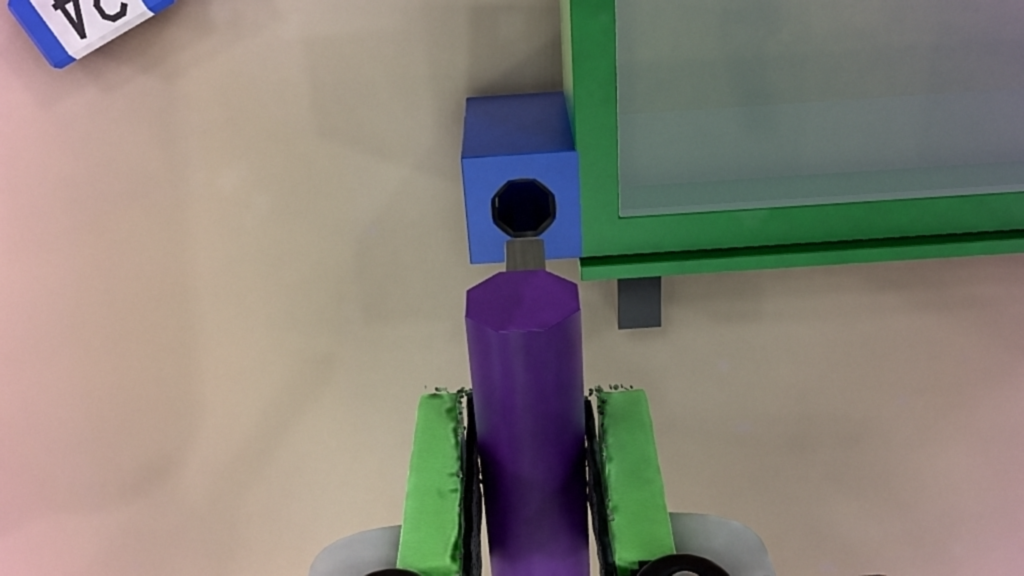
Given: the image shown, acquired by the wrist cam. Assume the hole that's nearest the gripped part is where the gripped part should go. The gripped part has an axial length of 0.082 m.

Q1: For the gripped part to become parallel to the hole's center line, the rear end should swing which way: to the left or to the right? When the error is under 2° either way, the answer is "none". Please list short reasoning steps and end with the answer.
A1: Leading end at (525, 250)
50 mm back along its center line: (531, 395)
If it were straight, that would be at (532, 377)
The difference has a component of 2.4 px to the left
At about 6.0 px/mm, that's 2.4 / 6.0 = 0.4 mm
Its rear end leans asin(0.4 / 50) = 0° that way
Final answer: none

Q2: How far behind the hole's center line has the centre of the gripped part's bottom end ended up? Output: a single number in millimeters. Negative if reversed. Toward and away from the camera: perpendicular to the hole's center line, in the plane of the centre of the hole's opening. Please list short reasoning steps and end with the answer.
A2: Leading end at (525, 250), hole at (523, 209)
Gap along the axis ≈ 34.9 mm
Pushed straight in, it lands at (521, 188)
Its miss has a component of 20.7 px toward the viewer
Scale that way ≈ 3.88 px/mm
Offset = 20.7 / 3.88 = 5.3 mm
Final answer: -5.3

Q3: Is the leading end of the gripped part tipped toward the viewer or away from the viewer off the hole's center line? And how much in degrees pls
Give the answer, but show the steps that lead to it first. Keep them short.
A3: If it were straight, the gripped part would be seen about 25° from end-on
It's seen about 29° from end-on
Its rear end leans 29 - 25 = 4° away from the viewer, so its leading end points toward the viewer
Final answer: 4° toward
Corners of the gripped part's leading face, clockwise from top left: (507, 236), (540, 234), (542, 263), (509, 265)
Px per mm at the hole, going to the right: 4.2
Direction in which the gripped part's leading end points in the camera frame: [-0.01, -0.52, 0.86]
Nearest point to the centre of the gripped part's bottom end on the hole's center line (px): (527, 272)
